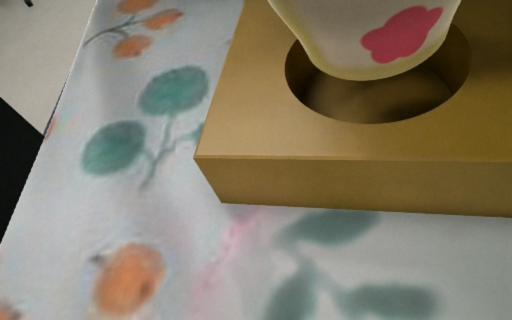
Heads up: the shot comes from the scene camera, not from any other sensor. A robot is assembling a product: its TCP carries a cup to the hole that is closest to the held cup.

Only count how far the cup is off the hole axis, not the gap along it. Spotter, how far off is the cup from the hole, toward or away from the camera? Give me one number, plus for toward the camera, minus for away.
-1 mm
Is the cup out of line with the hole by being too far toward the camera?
No
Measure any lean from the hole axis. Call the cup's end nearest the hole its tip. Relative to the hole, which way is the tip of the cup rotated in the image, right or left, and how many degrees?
Right, 5 degrees
